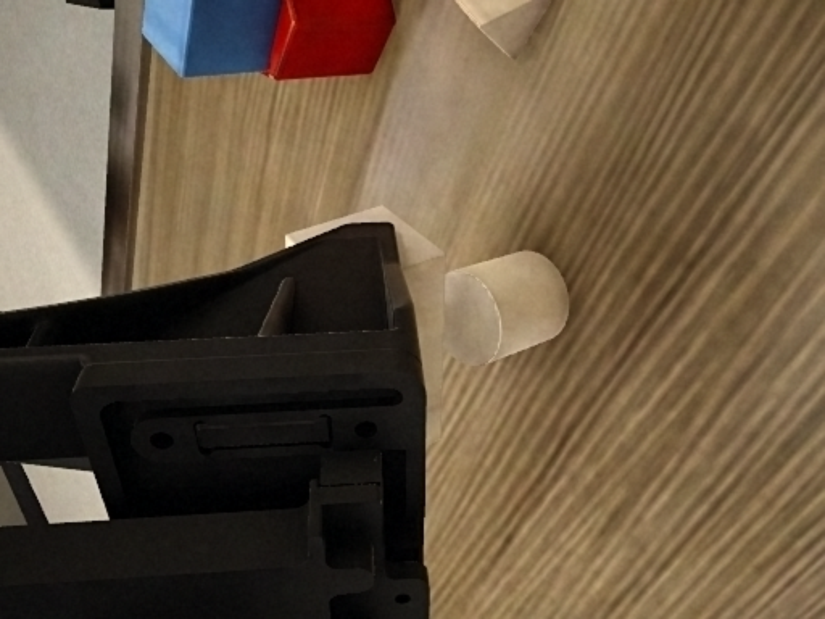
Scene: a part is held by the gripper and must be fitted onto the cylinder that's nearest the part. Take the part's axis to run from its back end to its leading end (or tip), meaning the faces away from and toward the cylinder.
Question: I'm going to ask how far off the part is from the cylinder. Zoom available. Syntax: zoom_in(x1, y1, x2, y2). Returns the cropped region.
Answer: zoom_in(280, 130, 610, 460)
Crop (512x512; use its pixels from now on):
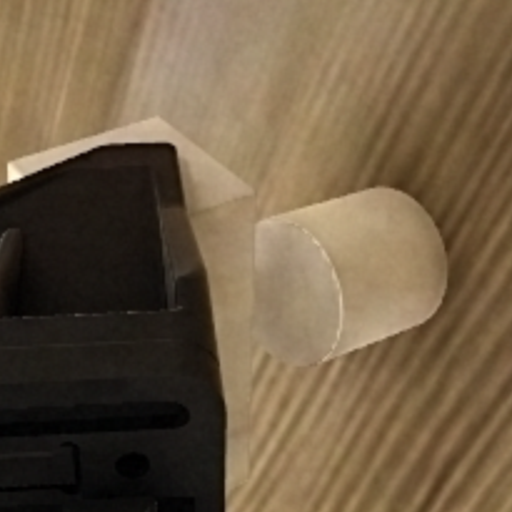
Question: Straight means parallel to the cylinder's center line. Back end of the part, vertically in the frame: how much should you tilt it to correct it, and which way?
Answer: 3°, up
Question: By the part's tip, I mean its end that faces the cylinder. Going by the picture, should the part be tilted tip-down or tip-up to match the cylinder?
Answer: tip-down
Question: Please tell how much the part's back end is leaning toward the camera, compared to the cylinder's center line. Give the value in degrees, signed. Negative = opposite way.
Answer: -12
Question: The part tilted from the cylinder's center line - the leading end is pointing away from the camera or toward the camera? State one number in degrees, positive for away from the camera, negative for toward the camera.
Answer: -12
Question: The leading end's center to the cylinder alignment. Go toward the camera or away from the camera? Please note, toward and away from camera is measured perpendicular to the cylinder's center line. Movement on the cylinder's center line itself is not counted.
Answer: away
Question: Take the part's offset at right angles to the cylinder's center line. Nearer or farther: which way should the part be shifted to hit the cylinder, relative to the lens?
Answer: Farther
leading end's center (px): [205, 305]
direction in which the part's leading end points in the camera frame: [0.84, -0.32, 0.44]
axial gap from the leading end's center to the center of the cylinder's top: 20 mm
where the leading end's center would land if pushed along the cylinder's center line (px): [287, 277]
